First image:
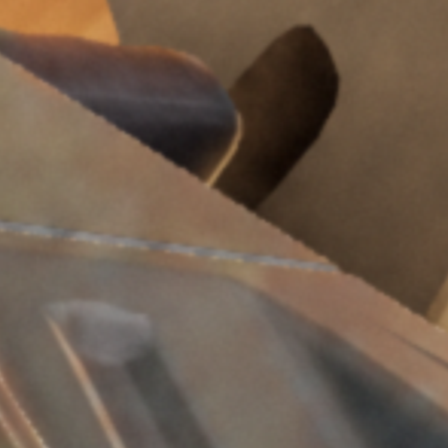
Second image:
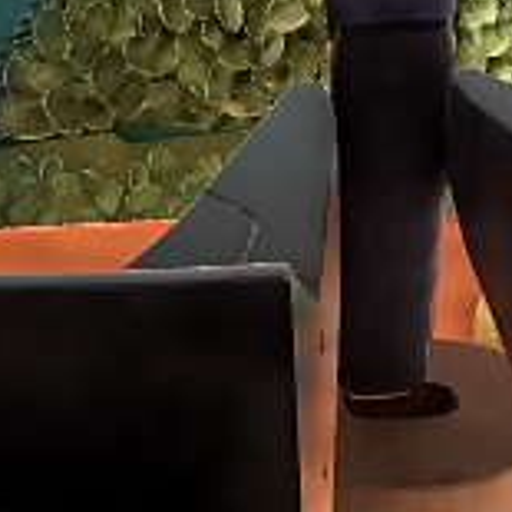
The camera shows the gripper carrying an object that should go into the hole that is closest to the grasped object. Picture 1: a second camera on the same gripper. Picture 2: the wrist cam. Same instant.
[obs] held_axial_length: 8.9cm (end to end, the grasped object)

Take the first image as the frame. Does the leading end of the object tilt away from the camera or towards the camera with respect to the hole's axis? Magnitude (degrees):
21 deg away
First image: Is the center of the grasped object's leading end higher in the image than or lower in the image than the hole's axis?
Lower
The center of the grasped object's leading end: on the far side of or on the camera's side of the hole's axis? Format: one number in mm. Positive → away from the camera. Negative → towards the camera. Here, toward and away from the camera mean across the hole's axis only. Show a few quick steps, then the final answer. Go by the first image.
The first image: leading end at [198, 151], hole at [254, 133]
The second image: leading end at [379, 386], hole at [400, 400]
Let g be the gap along the axis, d the offset away from the first image's camera, and s the offset downward in the first image
s ≈ 2.9 mm
In the first image it looks 2.9 mm out along the axis: 0.83 g + 0.56 d - 0.01 s = 2.9
In the second image it looks -3.2 mm across the axis (right is positive): -0.6 d - 0.8 s = -3.2
Solving: g = 2.5 mm, d = 1.5 mm
Answer: +1.5
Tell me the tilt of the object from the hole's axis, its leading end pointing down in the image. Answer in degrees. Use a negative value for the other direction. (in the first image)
-14
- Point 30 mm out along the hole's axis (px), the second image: [409, 207]
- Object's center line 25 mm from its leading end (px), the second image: [385, 265]
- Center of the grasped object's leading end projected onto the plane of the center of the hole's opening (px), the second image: [378, 401]
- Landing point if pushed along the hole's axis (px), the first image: [226, 165]
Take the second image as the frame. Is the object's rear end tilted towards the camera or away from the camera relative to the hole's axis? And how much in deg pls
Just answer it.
24 deg towards
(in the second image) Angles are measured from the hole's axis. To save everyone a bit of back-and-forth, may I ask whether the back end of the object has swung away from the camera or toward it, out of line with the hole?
Toward
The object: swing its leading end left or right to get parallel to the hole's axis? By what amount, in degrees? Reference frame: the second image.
1 deg right
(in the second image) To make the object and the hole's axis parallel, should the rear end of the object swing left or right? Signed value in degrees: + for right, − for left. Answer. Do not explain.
-1
